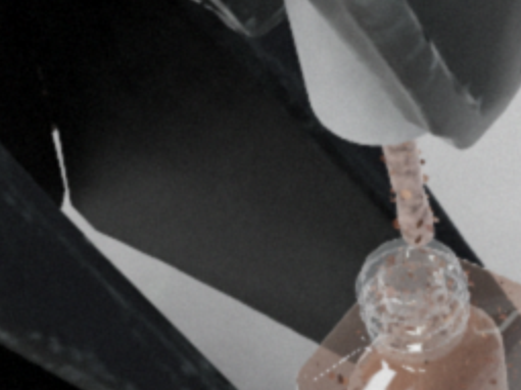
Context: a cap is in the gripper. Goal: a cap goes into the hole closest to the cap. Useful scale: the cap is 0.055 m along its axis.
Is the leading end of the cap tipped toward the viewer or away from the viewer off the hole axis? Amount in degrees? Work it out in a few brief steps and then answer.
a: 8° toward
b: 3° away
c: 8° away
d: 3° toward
Leading end at [421, 234]
20 mm back along its center line: [396, 114]
If it were straight, that would be at [402, 92]
The difference has a component of 19.7 px toward the viewer
At about 7.15 px/mm, that's 19.7 / 7.15 = 2.8 mm
Its upper end leans asin(2.8 / 20) = 8° that way, so its leading end points away from the viewer
=> c
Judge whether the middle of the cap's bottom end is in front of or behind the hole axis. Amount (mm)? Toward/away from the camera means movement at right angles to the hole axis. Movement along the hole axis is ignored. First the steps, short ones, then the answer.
Leading end at [421, 234], hole at [409, 269]
Gap along the axis ≈ 10.7 mm
Pushed straight in, it lands at [430, 303]
Its miss has a component of 36.3 px toward the viewer
Scale that way ≈ 6.96 px/mm
Offset = 36.3 / 6.96 = 5.2 mm
=> in front, 5.2 mm
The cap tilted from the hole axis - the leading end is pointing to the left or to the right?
right
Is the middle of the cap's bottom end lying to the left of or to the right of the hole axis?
right
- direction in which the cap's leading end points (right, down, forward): [0.06, 0.60, 0.80]
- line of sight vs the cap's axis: 36°
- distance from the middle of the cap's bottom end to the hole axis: 5.5 mm
